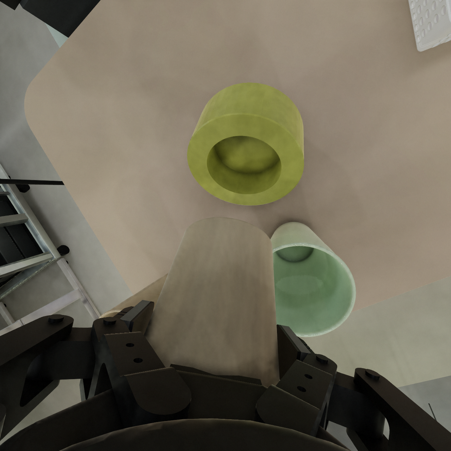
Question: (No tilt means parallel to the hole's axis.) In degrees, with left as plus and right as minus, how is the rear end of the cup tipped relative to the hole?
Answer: -2°

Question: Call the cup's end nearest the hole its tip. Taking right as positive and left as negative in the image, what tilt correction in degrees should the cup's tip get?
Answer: 2°

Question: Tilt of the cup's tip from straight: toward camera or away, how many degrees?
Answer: Away, 2°

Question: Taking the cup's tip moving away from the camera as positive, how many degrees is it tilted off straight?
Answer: 2°

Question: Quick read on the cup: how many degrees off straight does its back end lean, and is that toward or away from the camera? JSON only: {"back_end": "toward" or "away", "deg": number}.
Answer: {"back_end": "toward", "deg": 2}

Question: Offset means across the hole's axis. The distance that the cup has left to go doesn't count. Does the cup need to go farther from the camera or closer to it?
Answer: Farther from the camera, by 13 mm.

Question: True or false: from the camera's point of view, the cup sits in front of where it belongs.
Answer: True
